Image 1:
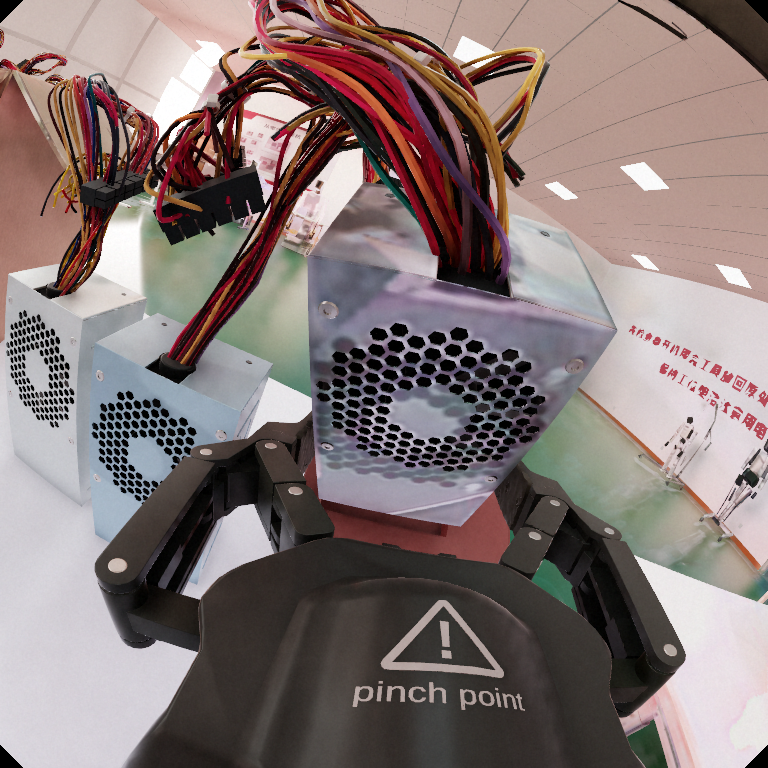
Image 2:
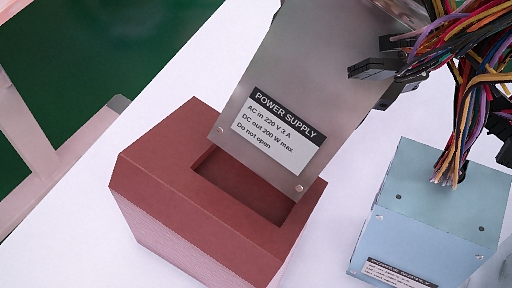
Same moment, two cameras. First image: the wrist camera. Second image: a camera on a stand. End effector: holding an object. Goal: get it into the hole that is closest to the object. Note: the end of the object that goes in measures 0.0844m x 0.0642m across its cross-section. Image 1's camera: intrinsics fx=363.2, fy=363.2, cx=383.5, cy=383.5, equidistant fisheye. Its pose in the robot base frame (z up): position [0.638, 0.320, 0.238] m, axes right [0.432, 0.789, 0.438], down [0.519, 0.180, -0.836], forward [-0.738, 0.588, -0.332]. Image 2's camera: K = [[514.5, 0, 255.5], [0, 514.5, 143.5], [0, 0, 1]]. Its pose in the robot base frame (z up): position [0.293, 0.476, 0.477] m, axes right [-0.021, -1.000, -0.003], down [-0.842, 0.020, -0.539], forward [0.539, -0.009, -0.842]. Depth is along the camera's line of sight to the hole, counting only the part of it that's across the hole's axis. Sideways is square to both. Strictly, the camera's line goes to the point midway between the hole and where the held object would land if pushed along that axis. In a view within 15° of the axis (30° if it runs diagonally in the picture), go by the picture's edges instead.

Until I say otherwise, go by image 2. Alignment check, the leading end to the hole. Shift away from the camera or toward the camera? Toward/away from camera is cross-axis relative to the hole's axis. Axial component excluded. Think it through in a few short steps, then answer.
Image 2: leading end at [266, 151], hole at [251, 176]
Image 1: leading end at [398, 466], hole at [391, 480]
Let g be the gap along the axis, d the offset away from image 2's camera, and s the offset to the right in image 2
s ≈ 1.0 mm
In image 2 it looks 23.2 mm out along the axis: 0.77 g + 0.64 d = 23.2
In image 1 it looks 9.7 mm out along the axis: 0.5 g - 0.82 d - 0.28 s = 9.7
Solving: g = 26.7 mm, d = 4.1 mm
Final answer: toward

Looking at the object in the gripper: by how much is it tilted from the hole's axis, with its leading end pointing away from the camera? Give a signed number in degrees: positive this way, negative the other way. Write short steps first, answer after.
Leading end at [266, 151]
50 mm back along its center line: [298, 105]
If it were straight, that would be at [293, 104]
The difference has a component of 1.7 px away from the camera
At about 0.69 px/mm, that's 1.7 / 0.69 = 2.5 mm
Its rear end leans asin(2.5 / 50) = 3° that way, so its leading end points toward the camera
Final answer: -3

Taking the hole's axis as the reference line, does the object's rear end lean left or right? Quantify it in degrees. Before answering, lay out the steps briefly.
Leading end at [266, 151]
50 mm back along its center line: [298, 105]
If it were straight, that would be at [293, 104]
The difference has a component of 4.8 px right
At about 1.35 px/mm, that's 4.8 / 1.35 = 3.6 mm
Its rear end leans asin(3.6 / 50) = 4° that way, so its leading end points left
Final answer: right, 4°
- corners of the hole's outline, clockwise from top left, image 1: [341, 427], [453, 455], [447, 537], [317, 507]
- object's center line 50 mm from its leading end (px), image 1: [414, 420]
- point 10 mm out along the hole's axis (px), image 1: [394, 473]
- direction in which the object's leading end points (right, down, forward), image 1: [-0.12, 0.64, 0.76]
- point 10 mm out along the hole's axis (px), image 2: [255, 168]
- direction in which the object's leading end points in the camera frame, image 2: [-0.46, 0.70, 0.55]
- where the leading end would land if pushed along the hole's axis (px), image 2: [253, 174]
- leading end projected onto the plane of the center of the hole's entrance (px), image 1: [389, 485]
